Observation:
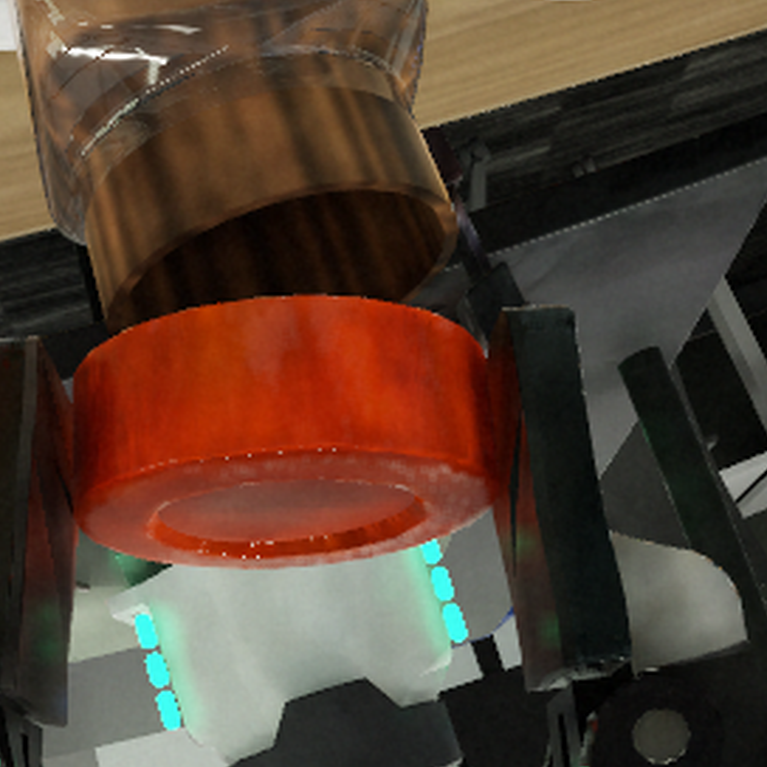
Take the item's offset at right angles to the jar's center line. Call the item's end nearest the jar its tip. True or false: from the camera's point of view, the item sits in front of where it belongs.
False

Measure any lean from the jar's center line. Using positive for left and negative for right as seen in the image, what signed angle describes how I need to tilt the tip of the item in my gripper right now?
13.0°

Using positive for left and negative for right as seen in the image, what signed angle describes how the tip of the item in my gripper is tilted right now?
-13.0°

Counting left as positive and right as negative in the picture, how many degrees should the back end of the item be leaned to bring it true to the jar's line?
-13.0°

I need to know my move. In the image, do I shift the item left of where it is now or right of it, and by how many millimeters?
Right of it, 3.9 mm
